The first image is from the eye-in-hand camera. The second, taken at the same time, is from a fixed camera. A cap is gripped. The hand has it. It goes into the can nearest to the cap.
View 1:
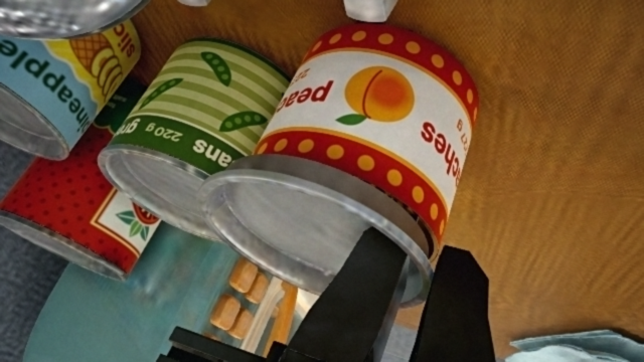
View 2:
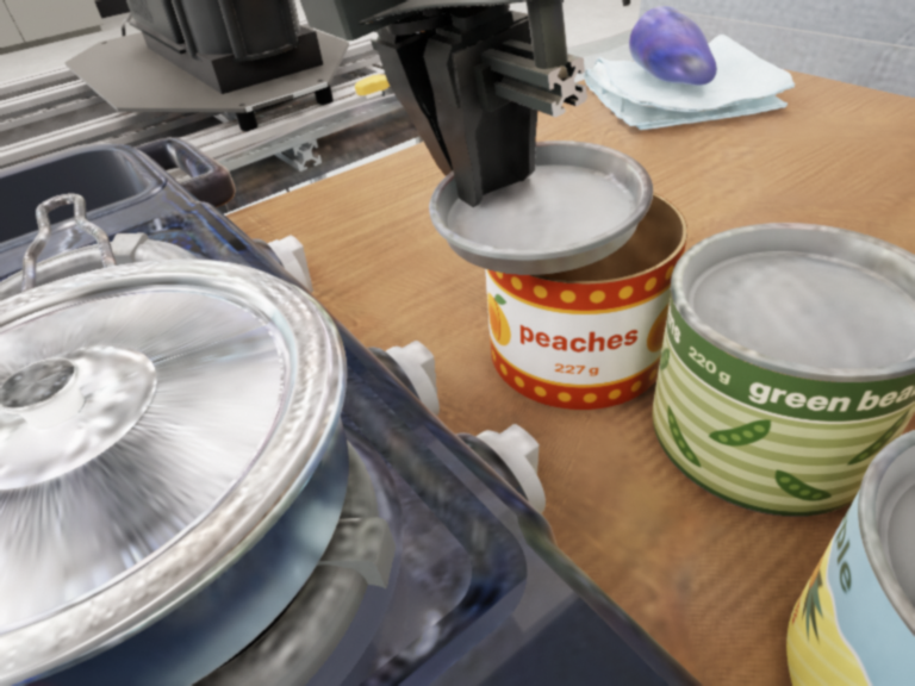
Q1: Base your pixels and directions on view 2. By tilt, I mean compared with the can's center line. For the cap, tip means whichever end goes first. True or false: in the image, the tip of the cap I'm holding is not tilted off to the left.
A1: True

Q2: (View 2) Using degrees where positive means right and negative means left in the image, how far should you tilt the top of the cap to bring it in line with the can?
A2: 3°

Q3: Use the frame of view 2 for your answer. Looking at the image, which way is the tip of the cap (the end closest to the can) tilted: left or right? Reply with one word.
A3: right

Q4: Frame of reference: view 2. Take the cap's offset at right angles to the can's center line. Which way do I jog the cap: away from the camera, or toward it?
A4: away

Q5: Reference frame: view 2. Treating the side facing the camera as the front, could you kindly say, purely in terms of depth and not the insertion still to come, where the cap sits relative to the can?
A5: In front of it

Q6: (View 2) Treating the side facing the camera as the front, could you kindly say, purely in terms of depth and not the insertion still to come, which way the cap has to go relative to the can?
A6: Toward the back

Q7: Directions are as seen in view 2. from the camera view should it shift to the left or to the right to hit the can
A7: to the right

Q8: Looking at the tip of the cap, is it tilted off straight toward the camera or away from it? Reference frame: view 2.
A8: Away
